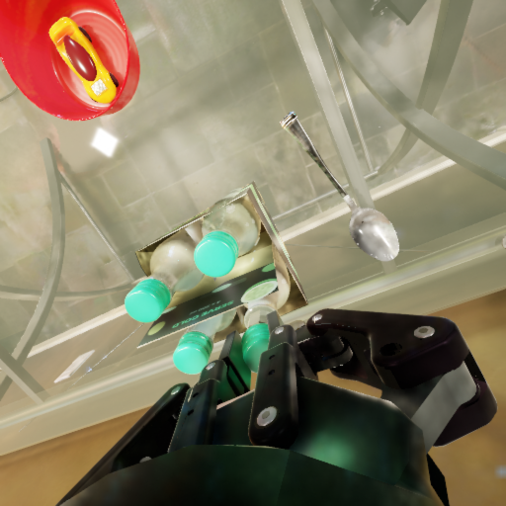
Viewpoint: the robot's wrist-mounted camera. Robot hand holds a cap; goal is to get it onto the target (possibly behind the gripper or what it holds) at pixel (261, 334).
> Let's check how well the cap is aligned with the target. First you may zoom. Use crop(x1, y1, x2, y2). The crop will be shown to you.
crop(200, 270, 300, 370)
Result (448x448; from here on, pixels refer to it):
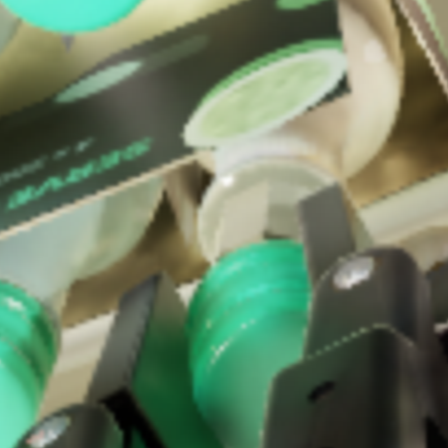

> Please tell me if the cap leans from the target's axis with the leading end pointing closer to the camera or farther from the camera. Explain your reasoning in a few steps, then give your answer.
Leading end at (272, 315)
10 mm back along its center line: (281, 360)
If it were straight, that would be at (270, 364)
The difference has a component of 4.4 px closer to the camera
At about 5.94 px/mm, that's 4.4 / 5.94 = 0.7 mm
Its rear end leans asin(0.7 / 10) = 4° that way, so its leading end points farther from the camera
=> Farther

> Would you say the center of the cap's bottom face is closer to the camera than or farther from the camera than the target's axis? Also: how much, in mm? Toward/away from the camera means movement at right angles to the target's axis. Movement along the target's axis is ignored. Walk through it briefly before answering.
Leading end at (272, 315), target at (274, 290)
Gap along the axis ≈ 5.1 mm
Pushed straight on, it lands at (274, 293)
Its miss has a component of 2.7 px farther from the camera
Scale that way ≈ 5.59 px/mm
Offset = 2.7 / 5.59 = 0.5 mm
=> 0.5 mm farther

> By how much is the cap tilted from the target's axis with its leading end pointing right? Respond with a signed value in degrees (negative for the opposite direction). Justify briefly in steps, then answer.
Leading end at (272, 315)
10 mm back along its center line: (281, 360)
If it were straight, that would be at (270, 364)
The difference has a component of 11.1 px right
At about 7.31 px/mm, that's 11.1 / 7.31 = 1.5 mm
Its rear end leans asin(1.5 / 10) = 9° that way, so its leading end points left
=> -9
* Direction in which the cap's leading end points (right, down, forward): [-0.09, -0.28, 0.96]
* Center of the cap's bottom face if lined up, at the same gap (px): (273, 313)
